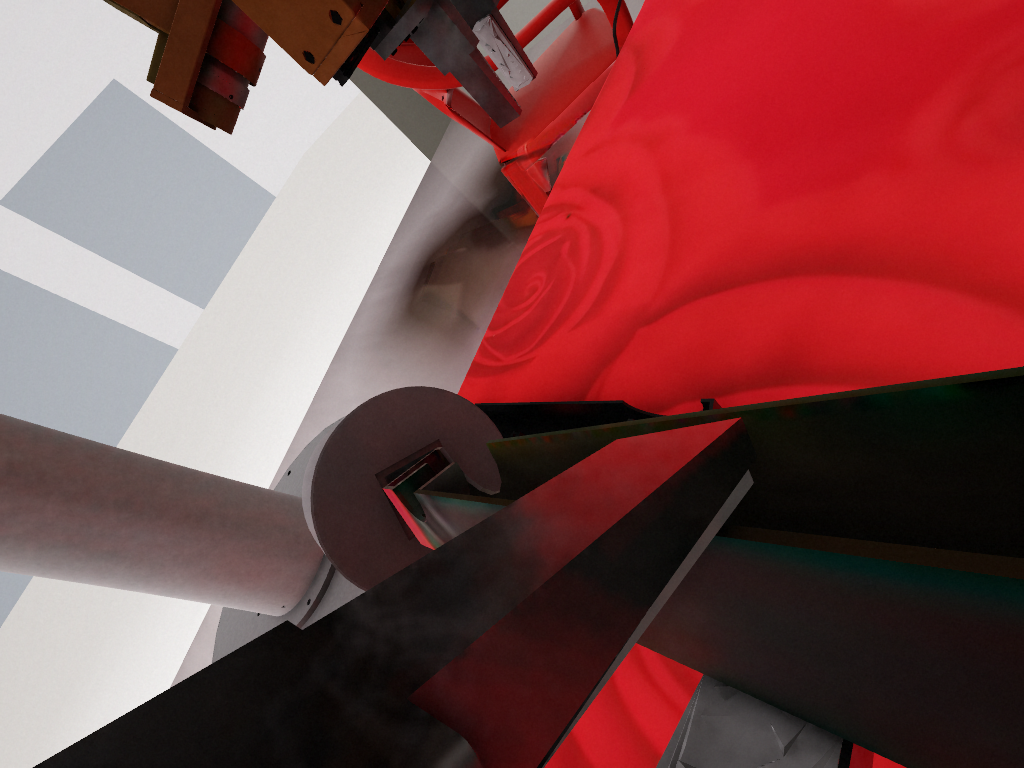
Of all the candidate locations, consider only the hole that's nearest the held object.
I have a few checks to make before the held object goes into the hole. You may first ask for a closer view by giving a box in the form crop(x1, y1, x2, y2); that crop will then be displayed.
crop(270, 360, 540, 630)
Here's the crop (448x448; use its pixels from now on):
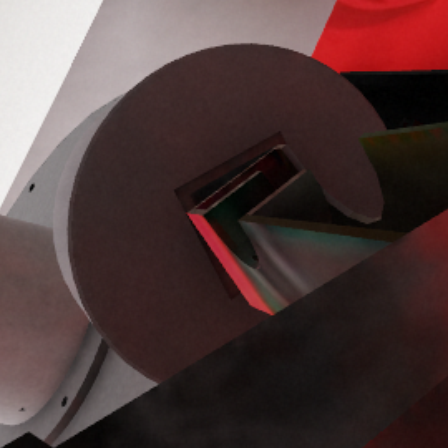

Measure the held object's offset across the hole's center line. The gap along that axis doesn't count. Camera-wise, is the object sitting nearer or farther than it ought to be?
nearer

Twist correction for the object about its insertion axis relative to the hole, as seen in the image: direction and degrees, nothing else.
clockwise 7.0°

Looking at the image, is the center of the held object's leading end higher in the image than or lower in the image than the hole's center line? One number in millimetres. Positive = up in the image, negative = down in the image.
-2.2

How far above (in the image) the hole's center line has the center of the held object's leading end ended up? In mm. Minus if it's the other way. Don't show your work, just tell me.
-2.2

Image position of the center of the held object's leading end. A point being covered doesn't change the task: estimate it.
(264, 223)

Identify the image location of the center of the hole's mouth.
(256, 212)

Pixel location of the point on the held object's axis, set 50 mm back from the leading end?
(368, 237)

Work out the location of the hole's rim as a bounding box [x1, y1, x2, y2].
[189, 145, 318, 283]

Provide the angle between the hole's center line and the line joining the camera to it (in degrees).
17.3°

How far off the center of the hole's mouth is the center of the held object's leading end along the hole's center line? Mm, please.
29.3 mm

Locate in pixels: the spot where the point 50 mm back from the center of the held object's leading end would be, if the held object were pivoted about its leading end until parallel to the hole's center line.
(364, 233)

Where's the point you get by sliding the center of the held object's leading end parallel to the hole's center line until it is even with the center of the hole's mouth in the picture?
(228, 219)
